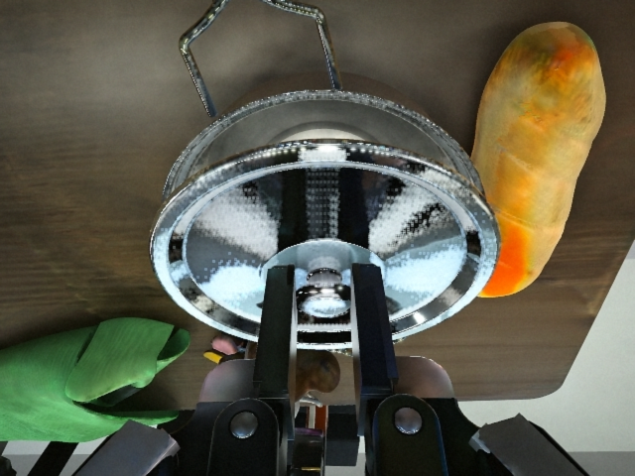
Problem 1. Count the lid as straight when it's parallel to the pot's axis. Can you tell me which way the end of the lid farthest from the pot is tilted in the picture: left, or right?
Right

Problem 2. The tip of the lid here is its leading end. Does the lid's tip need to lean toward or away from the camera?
It needs to lean away from the camera.

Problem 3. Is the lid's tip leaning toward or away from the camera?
It's leaning toward the camera.

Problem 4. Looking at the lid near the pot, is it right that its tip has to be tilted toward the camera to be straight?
No
